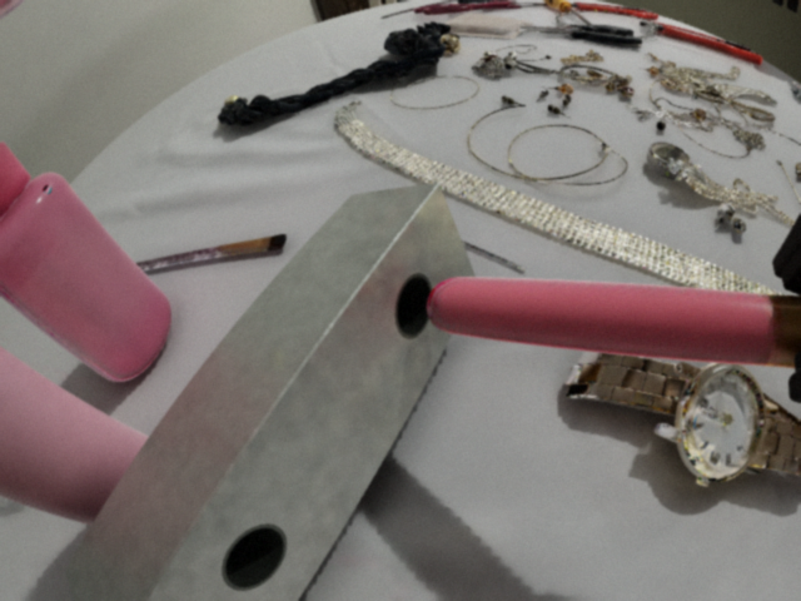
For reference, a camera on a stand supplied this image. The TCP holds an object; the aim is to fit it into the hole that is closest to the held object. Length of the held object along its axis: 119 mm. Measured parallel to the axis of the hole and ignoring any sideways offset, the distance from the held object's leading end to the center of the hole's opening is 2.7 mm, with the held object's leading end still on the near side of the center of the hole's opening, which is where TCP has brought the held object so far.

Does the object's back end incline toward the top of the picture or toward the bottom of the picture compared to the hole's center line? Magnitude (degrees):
1° up

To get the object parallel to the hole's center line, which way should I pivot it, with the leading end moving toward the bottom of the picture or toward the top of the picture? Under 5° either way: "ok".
ok

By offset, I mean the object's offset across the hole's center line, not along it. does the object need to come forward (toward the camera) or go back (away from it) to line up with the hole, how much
forward, 2 mm

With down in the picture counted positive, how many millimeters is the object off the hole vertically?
-1 mm

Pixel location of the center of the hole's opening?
[415, 305]

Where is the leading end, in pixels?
[430, 303]

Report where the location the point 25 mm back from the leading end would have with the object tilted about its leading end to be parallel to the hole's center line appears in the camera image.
[536, 313]

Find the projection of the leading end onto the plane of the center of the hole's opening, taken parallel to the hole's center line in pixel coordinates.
[421, 302]
